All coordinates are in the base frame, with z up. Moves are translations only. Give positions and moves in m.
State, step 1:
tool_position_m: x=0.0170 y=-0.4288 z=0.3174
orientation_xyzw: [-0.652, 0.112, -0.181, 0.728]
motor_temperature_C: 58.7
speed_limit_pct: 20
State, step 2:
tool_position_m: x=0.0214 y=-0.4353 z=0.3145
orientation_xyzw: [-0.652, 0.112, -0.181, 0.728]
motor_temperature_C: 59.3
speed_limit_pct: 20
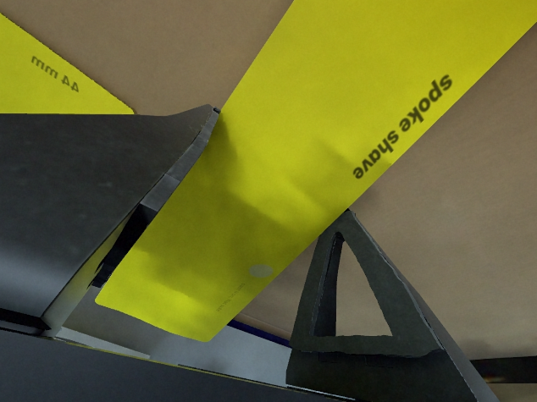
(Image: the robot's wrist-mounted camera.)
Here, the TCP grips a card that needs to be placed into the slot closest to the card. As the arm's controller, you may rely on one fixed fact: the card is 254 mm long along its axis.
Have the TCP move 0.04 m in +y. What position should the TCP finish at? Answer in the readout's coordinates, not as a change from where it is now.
x=0.0214 y=-0.3953 z=0.3145
